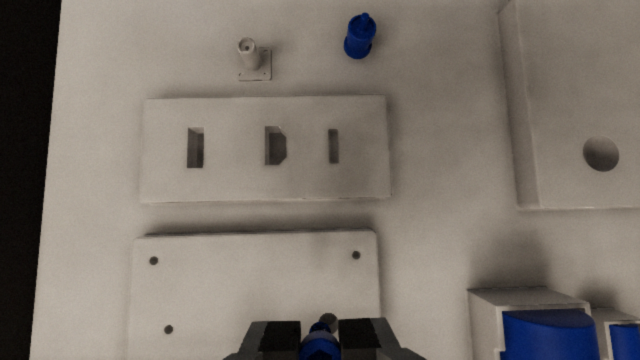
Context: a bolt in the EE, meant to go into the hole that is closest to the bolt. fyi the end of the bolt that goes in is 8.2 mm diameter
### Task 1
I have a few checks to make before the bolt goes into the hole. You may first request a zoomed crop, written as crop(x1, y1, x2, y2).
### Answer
crop(260, 240, 380, 360)
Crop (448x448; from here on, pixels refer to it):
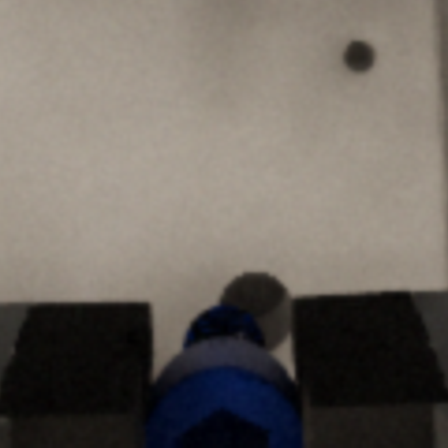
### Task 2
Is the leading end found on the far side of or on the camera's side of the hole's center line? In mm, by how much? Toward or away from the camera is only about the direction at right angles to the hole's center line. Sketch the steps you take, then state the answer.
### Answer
Leading end at (224, 349), hole at (256, 312)
Gap along the axis ≈ 17.6 mm
Pushed straight in, it lands at (220, 276)
Its miss has a component of 39.3 px towards the camera
Scale that way ≈ 8.93 px/mm
Offset = 39.3 / 8.93 = 4.4 mm
Final answer: 4.4 mm to the camera's side
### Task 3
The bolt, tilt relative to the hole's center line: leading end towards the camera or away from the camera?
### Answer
away
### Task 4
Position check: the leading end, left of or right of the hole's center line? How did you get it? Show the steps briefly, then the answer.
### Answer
Leading end at (224, 349), hole at (256, 312)
Gap along the axis ≈ 17.6 mm
Pushed straight in, it lands at (220, 276)
Its miss has a component of 32.2 px left
Scale that way ≈ 8.49 px/mm
Offset = 32.2 / 8.49 = 3.8 mm
Final answer: left
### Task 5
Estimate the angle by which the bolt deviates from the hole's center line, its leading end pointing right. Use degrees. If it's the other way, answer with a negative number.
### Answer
0
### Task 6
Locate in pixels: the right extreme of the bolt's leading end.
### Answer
(265, 345)
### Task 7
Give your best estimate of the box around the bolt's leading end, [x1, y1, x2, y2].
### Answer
[182, 303, 265, 396]
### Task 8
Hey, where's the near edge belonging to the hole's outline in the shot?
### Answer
(252, 273)
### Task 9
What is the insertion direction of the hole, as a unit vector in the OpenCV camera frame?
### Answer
[-0.02, 0.11, 0.99]
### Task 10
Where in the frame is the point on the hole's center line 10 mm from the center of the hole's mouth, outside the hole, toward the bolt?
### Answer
(261, 354)
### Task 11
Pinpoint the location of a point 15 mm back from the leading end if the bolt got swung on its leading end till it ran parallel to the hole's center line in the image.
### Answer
(227, 435)
